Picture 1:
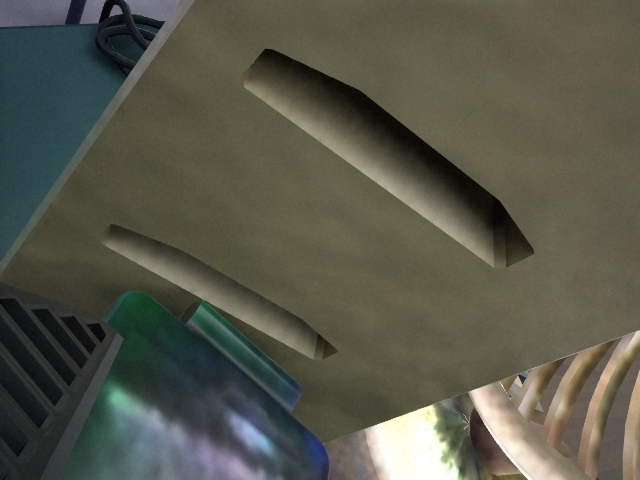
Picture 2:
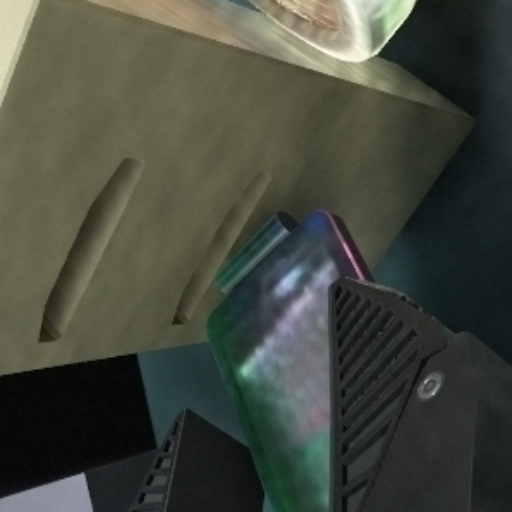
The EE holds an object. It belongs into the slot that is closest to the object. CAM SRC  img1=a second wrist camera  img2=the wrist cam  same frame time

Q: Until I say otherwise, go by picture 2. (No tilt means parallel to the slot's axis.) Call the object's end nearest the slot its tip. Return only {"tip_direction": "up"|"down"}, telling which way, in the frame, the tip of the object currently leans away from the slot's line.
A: {"tip_direction": "up"}
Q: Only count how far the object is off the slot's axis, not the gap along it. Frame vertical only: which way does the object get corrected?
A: Toward the bottom
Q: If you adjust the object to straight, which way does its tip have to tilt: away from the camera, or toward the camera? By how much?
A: Toward the camera, 12 degrees
